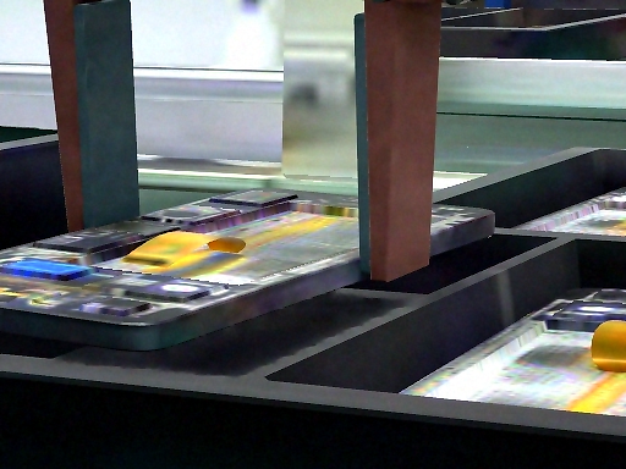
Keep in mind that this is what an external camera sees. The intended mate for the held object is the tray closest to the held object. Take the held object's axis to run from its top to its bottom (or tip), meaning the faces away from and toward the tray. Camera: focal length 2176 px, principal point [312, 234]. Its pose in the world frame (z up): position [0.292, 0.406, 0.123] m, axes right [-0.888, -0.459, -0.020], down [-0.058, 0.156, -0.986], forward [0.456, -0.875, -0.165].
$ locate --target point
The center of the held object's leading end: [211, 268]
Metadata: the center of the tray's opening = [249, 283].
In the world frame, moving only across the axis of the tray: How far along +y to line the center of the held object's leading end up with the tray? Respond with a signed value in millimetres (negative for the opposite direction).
-7.1
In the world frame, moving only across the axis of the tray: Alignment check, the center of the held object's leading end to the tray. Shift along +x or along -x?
-x
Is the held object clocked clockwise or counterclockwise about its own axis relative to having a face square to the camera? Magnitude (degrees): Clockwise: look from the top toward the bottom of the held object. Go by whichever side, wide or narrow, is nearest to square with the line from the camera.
34 deg clockwise
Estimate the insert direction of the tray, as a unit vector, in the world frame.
[0.00, 0.00, -1.00]
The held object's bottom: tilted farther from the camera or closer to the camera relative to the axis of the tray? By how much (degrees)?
1 deg farther
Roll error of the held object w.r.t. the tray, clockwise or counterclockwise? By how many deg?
3 deg clockwise
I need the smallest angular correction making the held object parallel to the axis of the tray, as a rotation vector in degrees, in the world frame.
[0, 2, 0]
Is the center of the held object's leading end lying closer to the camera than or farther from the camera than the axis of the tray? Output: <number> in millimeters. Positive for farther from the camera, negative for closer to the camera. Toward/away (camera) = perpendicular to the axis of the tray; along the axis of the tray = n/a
-3.2
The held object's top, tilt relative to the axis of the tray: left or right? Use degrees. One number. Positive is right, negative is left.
+1
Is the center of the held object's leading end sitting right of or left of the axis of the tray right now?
left
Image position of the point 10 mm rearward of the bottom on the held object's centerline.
[211, 226]
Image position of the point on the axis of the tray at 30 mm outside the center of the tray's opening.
[246, 158]
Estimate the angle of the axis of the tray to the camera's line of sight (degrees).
79
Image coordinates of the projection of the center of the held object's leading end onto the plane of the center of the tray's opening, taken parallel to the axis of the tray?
[212, 287]
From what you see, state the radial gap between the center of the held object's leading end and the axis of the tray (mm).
9.4
